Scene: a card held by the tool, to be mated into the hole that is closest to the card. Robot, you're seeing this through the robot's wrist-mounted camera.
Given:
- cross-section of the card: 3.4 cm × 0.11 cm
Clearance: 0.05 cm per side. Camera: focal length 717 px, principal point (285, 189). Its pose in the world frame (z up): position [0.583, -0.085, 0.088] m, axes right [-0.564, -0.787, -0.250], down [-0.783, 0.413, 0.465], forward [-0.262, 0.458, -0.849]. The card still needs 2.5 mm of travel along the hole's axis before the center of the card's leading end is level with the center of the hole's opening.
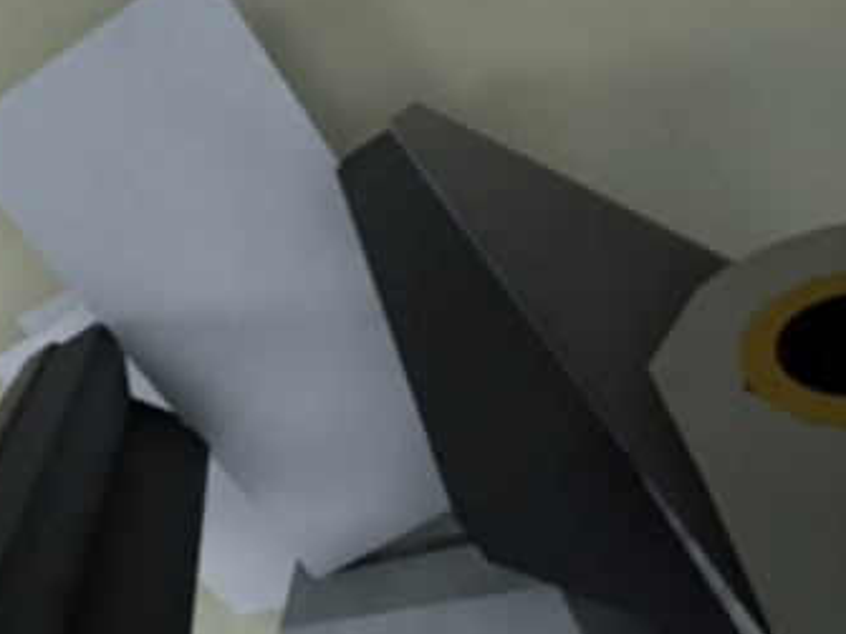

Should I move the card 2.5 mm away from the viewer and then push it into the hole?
Not yet. That move goes the wrong way. Twist the card 19 degrees clockwise, as seen from its tail end. Move the card 2.5 mm toward the viewer. Then slide it straight in.
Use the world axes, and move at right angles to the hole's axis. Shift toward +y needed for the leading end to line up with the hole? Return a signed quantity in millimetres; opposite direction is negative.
-1.4
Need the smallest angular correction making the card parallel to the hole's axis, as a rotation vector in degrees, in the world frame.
[0, 0, 1]
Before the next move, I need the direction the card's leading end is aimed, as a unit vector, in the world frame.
[-1.00, 0.01, 0.00]
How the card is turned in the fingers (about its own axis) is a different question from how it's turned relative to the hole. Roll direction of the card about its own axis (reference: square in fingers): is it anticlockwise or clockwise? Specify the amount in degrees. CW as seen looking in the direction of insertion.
clockwise, 1 degree
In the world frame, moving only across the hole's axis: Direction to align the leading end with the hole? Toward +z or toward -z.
+z
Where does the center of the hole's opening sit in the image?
(441, 543)
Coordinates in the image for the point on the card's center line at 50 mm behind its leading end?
(203, 229)
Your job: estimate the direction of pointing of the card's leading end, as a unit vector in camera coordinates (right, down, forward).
[0.55, 0.79, 0.27]
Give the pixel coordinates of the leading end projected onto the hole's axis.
(431, 531)
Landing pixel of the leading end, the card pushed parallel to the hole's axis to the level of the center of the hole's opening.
(433, 532)
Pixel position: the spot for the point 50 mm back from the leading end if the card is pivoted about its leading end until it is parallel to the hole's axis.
(199, 231)
